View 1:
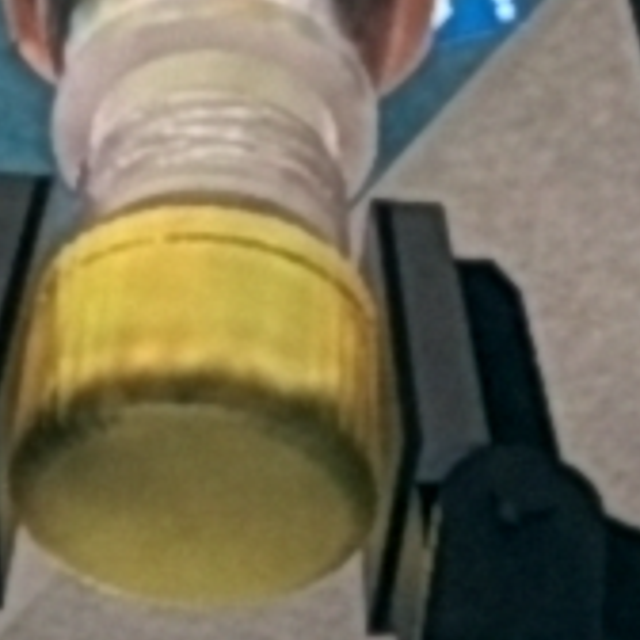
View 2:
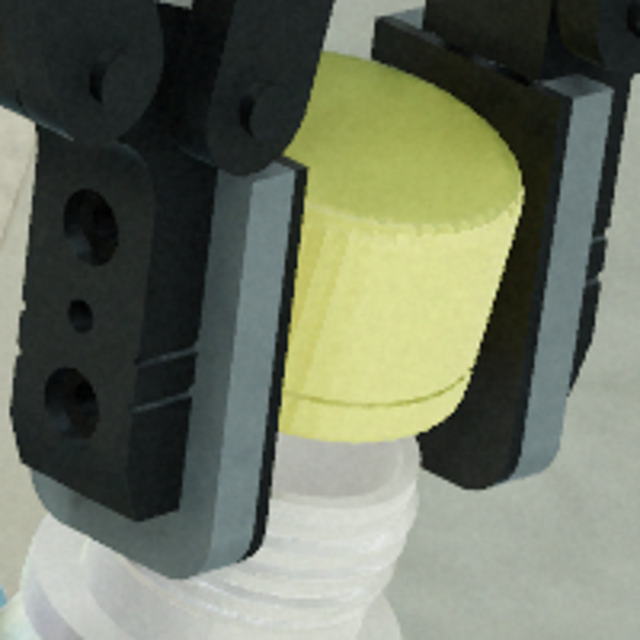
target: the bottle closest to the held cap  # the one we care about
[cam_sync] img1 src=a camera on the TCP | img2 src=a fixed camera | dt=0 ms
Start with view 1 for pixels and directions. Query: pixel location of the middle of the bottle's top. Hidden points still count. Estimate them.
(208, 281)
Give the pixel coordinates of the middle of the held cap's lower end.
(204, 323)
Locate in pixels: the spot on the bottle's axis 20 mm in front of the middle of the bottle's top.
(200, 457)
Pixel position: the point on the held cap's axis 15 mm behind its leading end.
(195, 457)
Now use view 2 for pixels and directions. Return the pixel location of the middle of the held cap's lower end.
(289, 345)
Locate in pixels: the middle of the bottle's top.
(282, 422)
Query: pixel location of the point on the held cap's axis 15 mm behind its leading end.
(334, 197)
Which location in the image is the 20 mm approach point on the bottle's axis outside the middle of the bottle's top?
(352, 231)
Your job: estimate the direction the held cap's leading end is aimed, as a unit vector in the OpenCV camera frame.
[-0.26, 0.83, 0.49]
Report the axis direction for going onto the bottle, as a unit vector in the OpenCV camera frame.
[-0.30, 0.82, 0.50]
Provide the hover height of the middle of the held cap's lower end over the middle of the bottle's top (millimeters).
6.8
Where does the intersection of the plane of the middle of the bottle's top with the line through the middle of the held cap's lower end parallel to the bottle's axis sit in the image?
(265, 409)
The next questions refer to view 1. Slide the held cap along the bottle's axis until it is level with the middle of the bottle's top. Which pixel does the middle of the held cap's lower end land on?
(207, 267)
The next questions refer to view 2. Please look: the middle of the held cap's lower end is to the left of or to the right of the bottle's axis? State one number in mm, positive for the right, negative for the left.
-1.7
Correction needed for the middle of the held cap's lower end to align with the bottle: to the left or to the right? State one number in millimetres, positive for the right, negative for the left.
+1.7
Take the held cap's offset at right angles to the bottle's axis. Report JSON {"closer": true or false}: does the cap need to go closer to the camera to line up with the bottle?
{"closer": true}
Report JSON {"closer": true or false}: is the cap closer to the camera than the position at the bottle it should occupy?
{"closer": false}
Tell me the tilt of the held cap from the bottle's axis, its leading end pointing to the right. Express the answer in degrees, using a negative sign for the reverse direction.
+2.5
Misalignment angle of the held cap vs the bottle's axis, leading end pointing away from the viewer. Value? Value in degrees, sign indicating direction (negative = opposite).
-0.7
